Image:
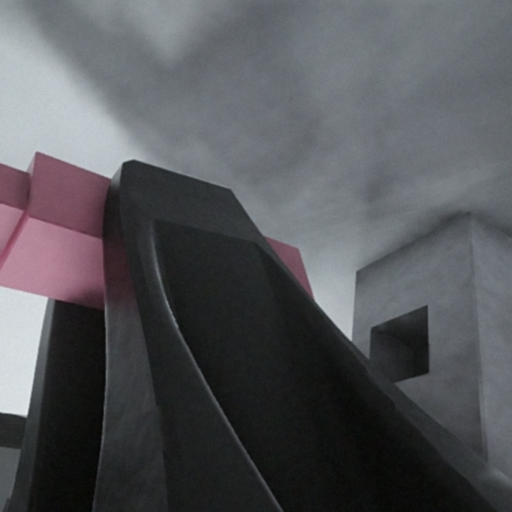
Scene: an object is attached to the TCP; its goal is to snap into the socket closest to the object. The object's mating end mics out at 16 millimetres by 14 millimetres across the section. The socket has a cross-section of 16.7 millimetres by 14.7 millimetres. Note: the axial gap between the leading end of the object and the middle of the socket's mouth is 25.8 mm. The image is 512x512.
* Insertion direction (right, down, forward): [0.83, 0.40, 0.39]
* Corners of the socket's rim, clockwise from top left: (370, 327), (427, 304), (429, 373), (367, 390)
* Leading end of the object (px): (282, 298)
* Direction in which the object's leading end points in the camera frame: [0.80, 0.27, 0.54]
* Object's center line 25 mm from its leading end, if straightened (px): (171, 247)
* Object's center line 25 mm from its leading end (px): (173, 265)
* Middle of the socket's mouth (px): (397, 348)
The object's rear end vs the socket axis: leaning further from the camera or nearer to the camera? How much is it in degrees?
Nearer, 10 degrees
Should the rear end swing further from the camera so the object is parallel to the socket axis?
Yes
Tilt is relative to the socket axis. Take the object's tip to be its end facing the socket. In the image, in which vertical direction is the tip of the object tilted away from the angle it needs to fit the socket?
Up
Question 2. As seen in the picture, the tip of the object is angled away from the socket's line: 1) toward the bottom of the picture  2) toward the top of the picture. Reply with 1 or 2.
2
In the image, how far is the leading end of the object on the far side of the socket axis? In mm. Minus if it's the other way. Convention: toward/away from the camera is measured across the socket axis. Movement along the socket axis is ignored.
6.5
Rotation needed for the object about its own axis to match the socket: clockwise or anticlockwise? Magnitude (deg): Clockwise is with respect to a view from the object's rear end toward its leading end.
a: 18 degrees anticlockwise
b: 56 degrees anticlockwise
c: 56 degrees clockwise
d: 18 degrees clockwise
d
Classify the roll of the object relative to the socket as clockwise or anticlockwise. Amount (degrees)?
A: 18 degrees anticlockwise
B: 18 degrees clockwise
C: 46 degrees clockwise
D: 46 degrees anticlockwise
A
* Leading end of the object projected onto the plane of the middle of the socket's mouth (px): (378, 342)
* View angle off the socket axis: 50 degrees
